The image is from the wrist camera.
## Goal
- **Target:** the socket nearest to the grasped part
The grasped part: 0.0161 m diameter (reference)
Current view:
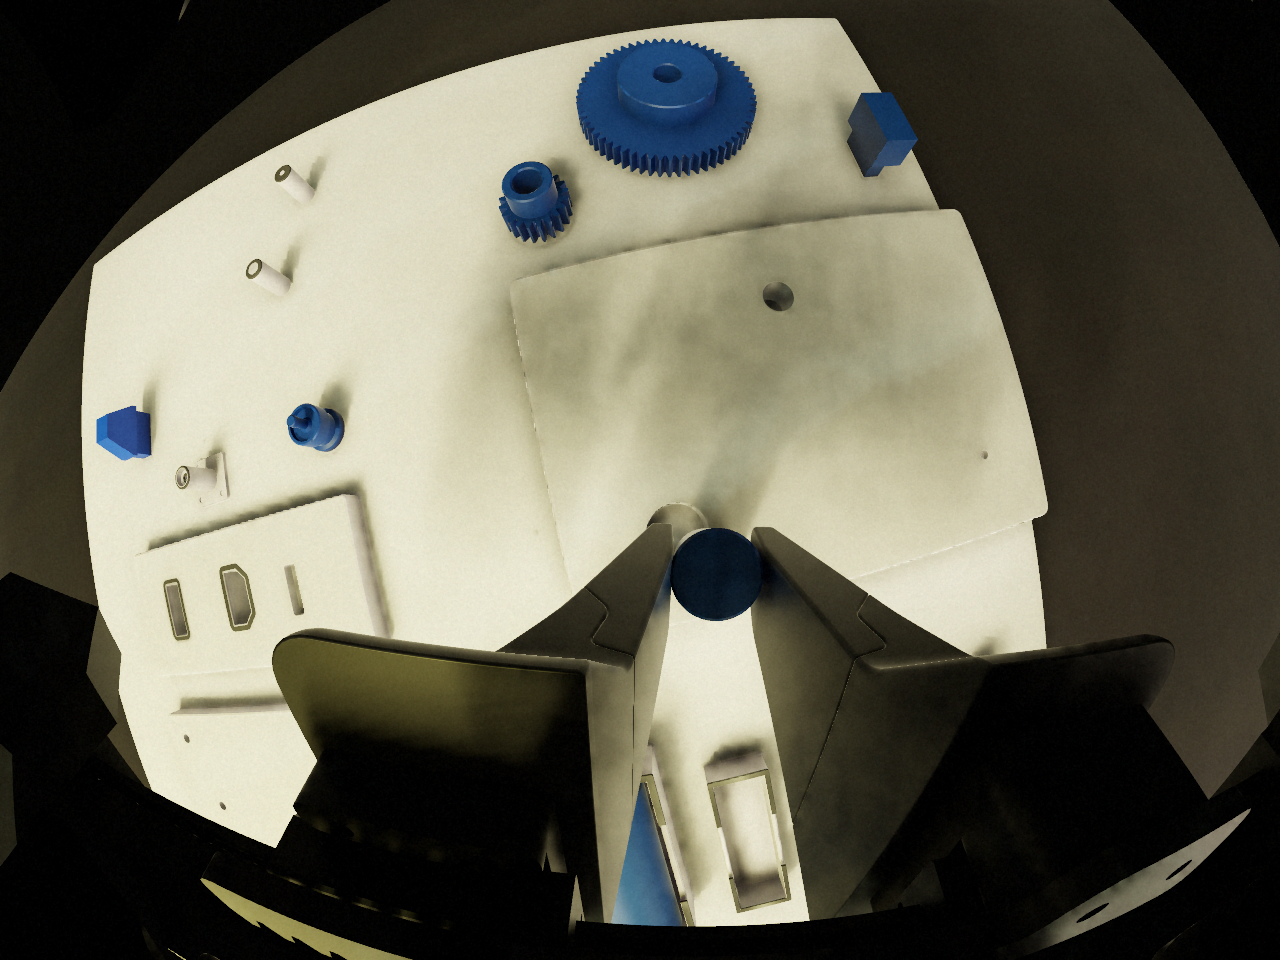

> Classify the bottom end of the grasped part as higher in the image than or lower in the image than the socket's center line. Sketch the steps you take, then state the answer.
Leading end at (704, 559), socket at (677, 534)
Gap along the axis ≈ 3.0 mm
Pushed straight in, it lands at (703, 558)
Its miss has a component of 23.9 px toward the bottom of the picture
Scale that way ≈ 3.78 px/mm
Offset = 23.9 / 3.78 = 6.3 mm
=> Lower

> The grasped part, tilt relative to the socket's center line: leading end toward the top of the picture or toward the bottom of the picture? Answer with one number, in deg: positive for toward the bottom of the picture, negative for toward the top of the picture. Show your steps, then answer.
Leading end at (704, 559)
30 mm back along its center line: (711, 567)
If it were straight, that would be at (718, 572)
The difference has a component of 4.8 px toward the top of the picture
At about 4.84 px/mm, that's 4.8 / 4.84 = 1.0 mm
Its tail end leans asin(1.0 / 30) = 2° that way, so its leading end points toward the bottom of the picture
=> 2

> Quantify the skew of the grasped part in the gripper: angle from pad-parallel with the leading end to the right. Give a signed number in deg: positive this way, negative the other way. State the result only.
2

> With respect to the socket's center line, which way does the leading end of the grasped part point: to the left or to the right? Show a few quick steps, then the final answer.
Leading end at (704, 559)
30 mm back along its center line: (711, 567)
If it were straight, that would be at (718, 572)
The difference has a component of 7.7 px to the left
At about 4.85 px/mm, that's 7.7 / 4.85 = 1.6 mm
Its tail end leans asin(1.6 / 30) = 3° that way, so its leading end points to the right
=> Right

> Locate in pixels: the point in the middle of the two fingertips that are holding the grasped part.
(702, 549)

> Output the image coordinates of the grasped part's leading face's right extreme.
(735, 559)

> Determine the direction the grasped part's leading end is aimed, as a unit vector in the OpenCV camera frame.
[0.07, 0.09, 0.99]
